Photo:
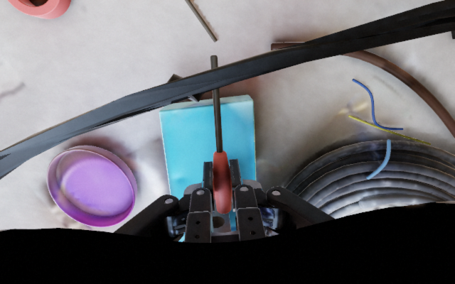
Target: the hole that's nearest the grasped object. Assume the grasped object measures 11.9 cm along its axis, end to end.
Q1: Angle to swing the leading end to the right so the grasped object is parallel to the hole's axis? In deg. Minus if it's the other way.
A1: 0
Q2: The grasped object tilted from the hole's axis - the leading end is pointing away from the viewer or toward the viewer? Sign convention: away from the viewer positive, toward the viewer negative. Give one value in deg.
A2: -1
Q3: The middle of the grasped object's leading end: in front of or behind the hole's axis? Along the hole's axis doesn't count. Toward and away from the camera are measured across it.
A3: Behind
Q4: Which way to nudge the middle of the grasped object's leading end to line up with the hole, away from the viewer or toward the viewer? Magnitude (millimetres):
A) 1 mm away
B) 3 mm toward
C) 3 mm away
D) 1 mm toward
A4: B
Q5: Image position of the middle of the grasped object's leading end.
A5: (224, 211)
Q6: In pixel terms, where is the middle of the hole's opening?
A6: (215, 222)
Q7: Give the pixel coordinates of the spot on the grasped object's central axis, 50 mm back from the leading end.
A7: (220, 153)
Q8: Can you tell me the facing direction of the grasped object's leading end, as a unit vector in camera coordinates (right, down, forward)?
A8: [0.06, 0.95, 0.31]
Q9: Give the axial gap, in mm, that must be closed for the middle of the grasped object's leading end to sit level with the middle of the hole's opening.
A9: 7 mm
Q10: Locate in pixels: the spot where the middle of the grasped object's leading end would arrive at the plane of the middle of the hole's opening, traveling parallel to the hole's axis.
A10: (224, 218)
